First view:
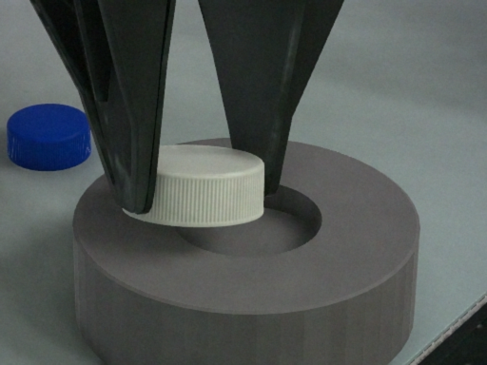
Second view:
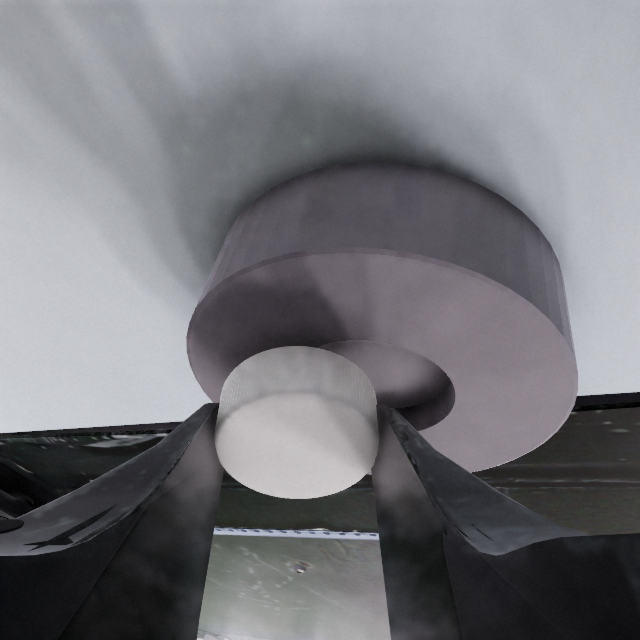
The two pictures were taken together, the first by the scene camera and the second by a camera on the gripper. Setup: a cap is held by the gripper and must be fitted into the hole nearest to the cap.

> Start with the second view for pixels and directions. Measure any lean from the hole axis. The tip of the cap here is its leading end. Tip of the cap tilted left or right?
Left
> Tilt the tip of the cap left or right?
Right
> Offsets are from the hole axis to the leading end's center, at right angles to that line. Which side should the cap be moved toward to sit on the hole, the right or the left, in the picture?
right
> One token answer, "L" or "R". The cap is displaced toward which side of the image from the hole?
L
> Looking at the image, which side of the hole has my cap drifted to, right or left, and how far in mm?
Left, 19.0 mm
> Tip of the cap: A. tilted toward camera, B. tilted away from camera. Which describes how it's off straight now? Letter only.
B
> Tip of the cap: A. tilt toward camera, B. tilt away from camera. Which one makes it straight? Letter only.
A
